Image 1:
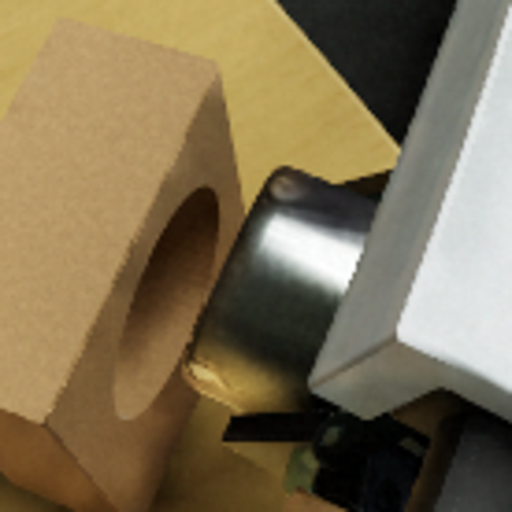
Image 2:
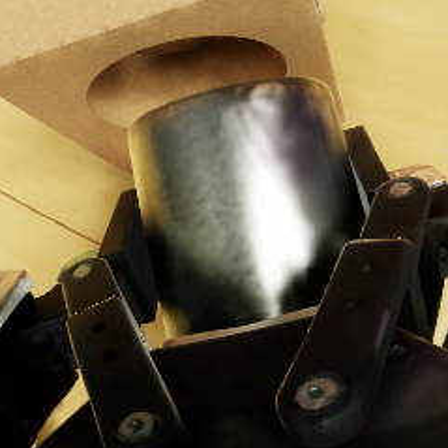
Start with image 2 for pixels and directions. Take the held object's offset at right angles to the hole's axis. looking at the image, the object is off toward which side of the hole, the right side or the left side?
the right side

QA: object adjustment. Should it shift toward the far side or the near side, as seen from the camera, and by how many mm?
Far side, 7 mm

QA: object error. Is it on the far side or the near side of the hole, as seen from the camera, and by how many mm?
Near side, 7 mm

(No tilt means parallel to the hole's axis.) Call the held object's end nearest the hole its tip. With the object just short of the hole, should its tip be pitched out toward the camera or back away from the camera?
Back away from the camera
